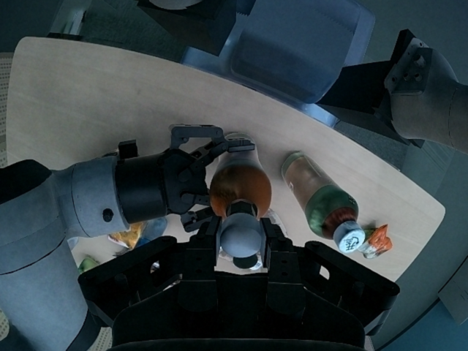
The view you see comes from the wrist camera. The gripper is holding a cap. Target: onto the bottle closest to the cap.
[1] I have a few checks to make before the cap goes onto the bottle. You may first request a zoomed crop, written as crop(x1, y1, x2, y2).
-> crop(210, 160, 310, 260)
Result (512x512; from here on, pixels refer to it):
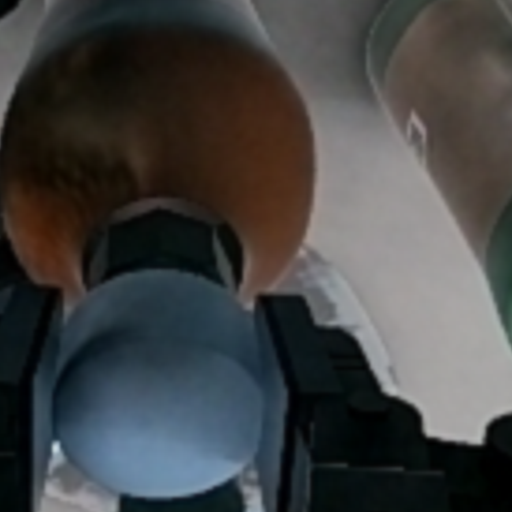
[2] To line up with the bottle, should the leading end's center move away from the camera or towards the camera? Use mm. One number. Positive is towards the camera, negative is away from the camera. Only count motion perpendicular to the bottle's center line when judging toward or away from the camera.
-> -3
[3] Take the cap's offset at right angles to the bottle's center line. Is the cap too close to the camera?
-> Yes.
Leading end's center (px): [159, 350]
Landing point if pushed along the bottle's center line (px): [157, 299]
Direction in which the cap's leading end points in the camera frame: [0.04, -0.38, 0.92]
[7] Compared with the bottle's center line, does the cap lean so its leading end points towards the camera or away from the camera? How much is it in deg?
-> 0.1° towards
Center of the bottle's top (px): [162, 313]
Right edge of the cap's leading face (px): [260, 345]
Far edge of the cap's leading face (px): [164, 425]
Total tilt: 2.2°
